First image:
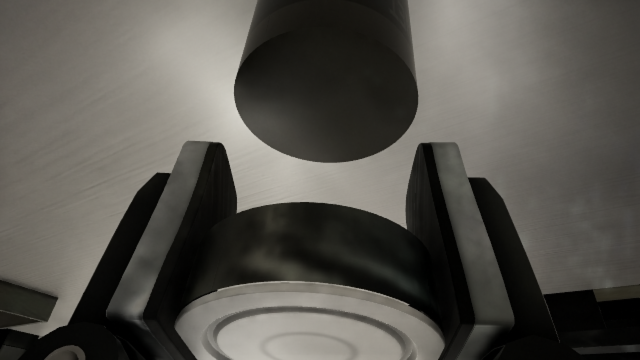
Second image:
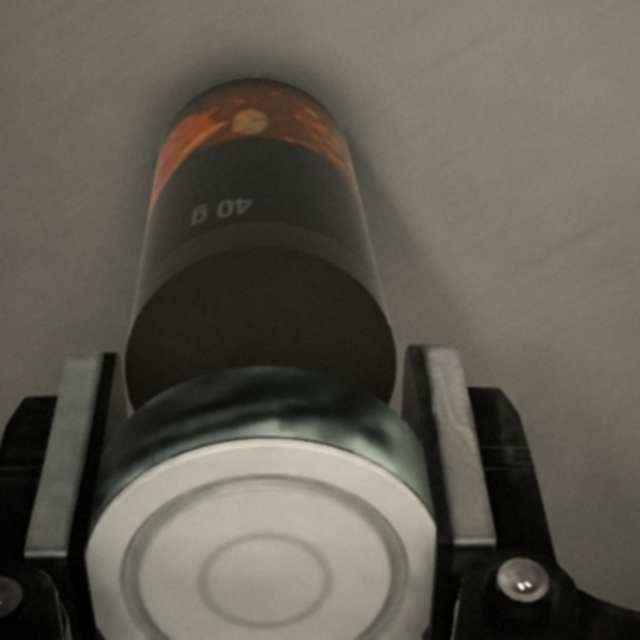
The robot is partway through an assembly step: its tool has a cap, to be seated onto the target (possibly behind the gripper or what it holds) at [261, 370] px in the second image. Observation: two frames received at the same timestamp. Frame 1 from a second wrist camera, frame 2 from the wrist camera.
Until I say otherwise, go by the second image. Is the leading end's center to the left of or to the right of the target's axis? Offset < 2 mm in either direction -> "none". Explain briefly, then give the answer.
Leading end at (264, 501), target at (261, 370)
Gap along the axis ≈ 37.3 mm
Pushed straight on, it lands at (259, 349)
Its miss has a component of 1.1 px to the left
Scale that way ≈ 6.8 px/mm
Offset = 1.1 / 6.8 = 0.2 mm
Answer: none

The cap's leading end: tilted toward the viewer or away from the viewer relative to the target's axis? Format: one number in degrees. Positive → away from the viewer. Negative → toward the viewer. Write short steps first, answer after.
If it were straight, the cap would be seen about 35° from end-on
It's seen about 44° from end-on
Its tail end leans 44 - 35 = 9° away from the viewer, so its leading end points toward the viewer
Answer: -9

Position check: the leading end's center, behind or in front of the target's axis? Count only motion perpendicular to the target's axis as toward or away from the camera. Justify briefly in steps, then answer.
The second image: leading end at (264, 501), target at (261, 370)
The first image: leading end at (314, 275), target at (325, 108)
Let g be the gap along the axis, d the offset away from the second image's camera, and s the offset to the right in the second image
s ≈ -0.2 mm
In the second image it looks 15.4 mm out along the axis: 0.5 g + 0.87 d = 15.4
In the first image it looks 28.8 mm out along the axis: 0.71 g - 0.71 d + 0.05 s = 28.8
Solving: g = 37.0 mm, d = -3.6 mm
Answer: In front
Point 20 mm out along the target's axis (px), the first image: (319, 182)
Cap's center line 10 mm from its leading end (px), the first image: (310, 333)
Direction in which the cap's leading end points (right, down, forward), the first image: [0.06, -0.73, 0.68]
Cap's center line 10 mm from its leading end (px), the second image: (264, 563)
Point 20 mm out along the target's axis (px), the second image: (263, 445)
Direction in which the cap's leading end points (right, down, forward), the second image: [-0.03, -0.51, 0.86]
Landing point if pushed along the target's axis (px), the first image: (326, 119)
